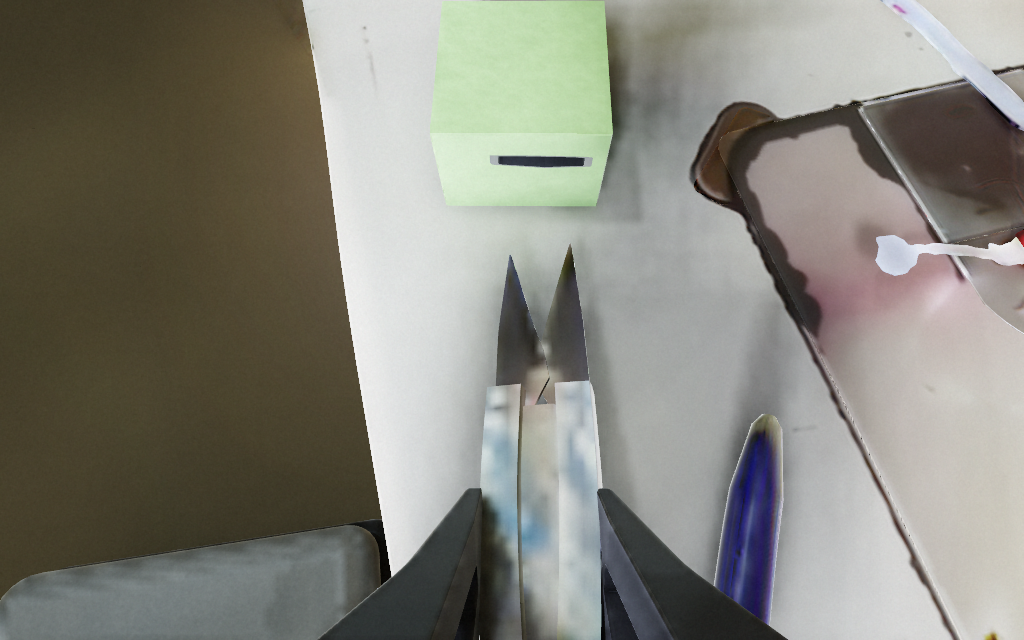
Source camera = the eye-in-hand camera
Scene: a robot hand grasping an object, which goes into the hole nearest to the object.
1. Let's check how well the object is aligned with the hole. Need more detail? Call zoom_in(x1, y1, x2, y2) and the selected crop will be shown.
zoom_in(300, 0, 820, 520)
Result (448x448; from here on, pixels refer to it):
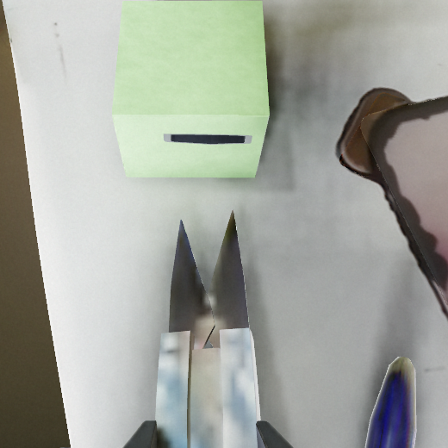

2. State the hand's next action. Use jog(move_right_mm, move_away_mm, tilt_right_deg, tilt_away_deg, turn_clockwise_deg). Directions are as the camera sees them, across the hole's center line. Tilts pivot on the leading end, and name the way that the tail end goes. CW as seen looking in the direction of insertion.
jog(0.2, -5.3, -1, 9, 0)

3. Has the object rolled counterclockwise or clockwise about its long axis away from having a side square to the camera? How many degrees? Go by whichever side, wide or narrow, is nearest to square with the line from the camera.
10.7° counterclockwise

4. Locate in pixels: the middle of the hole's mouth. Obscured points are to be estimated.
(207, 139)

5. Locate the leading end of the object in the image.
(207, 214)

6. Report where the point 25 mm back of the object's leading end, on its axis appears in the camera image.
(208, 284)

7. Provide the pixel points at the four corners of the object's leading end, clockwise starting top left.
(180, 217), (233, 209), (234, 212), (181, 219)

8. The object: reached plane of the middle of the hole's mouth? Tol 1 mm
No

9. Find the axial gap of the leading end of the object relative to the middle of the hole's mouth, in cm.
2.45

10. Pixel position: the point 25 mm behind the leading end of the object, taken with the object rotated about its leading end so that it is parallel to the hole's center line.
(207, 290)

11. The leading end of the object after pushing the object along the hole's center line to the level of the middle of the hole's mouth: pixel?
(207, 149)
